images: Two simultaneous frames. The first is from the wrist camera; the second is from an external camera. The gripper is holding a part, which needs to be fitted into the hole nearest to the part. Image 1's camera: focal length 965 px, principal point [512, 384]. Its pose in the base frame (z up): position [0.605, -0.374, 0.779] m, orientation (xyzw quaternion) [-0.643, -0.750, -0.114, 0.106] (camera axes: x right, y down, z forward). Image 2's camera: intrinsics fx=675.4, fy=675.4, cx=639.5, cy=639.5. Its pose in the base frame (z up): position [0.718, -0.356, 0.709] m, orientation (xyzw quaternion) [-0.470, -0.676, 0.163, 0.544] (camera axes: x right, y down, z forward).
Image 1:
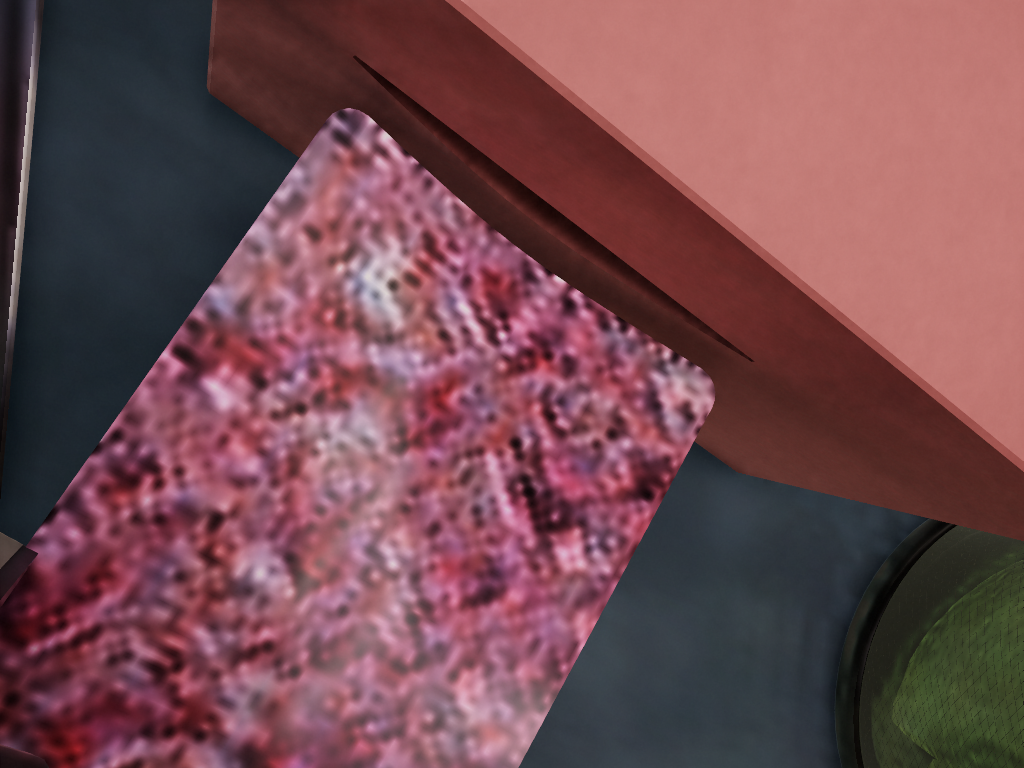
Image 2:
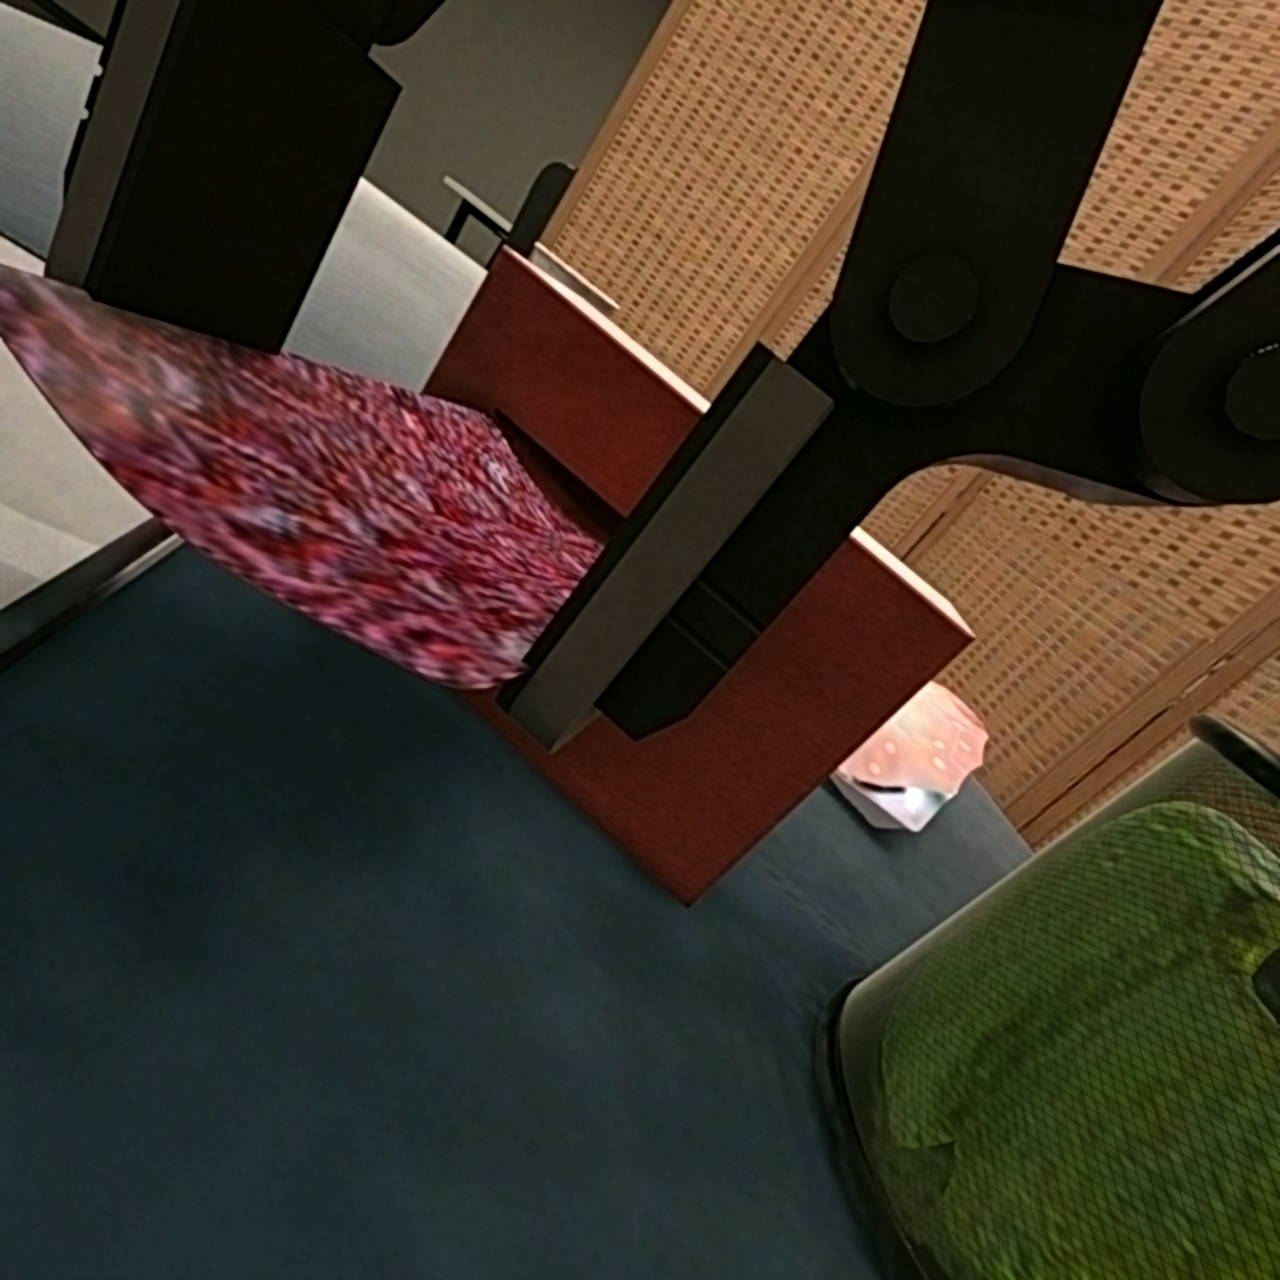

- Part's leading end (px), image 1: [538, 252]
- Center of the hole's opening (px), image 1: [556, 224]
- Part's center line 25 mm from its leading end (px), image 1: [426, 434]
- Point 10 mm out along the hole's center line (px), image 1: [510, 294]
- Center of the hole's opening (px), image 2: [588, 514]
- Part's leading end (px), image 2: [580, 516]
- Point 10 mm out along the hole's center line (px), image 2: [569, 516]
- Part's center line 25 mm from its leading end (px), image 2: [527, 512]
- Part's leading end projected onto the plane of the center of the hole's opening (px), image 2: [588, 515]
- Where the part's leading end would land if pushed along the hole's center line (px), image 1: [555, 224]
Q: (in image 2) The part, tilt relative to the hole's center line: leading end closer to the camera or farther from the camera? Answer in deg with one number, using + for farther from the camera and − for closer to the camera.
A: 3
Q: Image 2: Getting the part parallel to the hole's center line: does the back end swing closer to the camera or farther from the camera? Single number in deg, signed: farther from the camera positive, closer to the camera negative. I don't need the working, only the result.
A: 3
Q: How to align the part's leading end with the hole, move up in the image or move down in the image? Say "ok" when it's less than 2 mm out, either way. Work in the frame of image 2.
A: ok
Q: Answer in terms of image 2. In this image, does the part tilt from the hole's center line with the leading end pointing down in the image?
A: Yes
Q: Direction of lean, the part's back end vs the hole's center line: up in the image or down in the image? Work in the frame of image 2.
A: Up
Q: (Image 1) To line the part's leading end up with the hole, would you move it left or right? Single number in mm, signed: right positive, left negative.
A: 0
